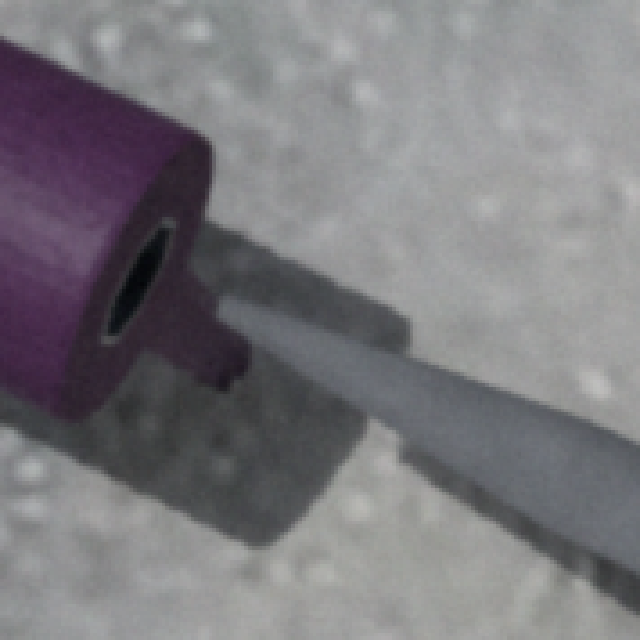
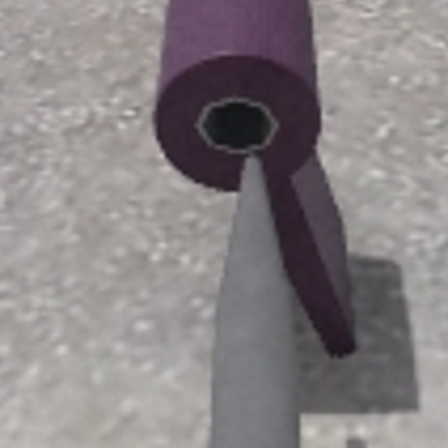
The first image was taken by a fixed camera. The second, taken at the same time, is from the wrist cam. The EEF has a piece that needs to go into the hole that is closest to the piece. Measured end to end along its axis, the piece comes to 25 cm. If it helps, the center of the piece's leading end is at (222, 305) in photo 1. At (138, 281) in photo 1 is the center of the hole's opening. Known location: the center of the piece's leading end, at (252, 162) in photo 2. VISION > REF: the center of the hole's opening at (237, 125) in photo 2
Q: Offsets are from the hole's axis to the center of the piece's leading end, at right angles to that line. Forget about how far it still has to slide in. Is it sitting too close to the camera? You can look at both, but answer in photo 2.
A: No
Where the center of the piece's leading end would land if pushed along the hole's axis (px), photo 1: (153, 271)
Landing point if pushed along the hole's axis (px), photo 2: (252, 137)
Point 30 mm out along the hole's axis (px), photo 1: (548, 481)
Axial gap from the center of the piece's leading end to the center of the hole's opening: 5.2 mm
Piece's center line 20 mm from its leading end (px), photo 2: (253, 276)
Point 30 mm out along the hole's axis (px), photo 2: (234, 294)
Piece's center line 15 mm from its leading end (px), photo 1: (425, 404)
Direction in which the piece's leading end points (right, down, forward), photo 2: [0.00, -0.52, 0.86]
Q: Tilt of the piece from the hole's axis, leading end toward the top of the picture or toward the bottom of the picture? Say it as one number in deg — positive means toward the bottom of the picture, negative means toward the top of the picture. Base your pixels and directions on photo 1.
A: 0
